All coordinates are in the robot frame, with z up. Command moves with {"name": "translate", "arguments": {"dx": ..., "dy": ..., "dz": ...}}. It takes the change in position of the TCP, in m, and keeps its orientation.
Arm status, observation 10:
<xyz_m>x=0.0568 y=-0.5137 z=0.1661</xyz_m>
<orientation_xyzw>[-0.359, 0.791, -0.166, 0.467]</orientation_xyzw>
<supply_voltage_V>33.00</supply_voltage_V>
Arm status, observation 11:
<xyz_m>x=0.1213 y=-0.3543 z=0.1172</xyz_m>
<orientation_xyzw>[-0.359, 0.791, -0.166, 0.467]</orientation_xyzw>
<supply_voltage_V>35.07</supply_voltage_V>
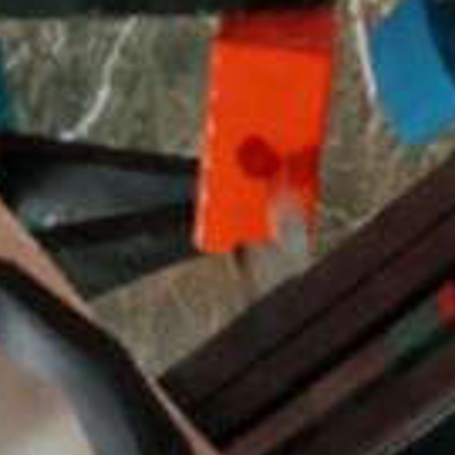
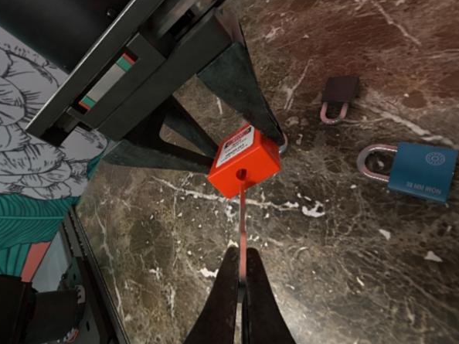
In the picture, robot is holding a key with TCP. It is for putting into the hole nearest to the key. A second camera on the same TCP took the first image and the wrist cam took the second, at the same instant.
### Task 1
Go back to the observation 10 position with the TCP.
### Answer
{"name": "translate", "arguments": {"dx": -0.0645, "dy": -0.1594, "dz": 0.0489}}
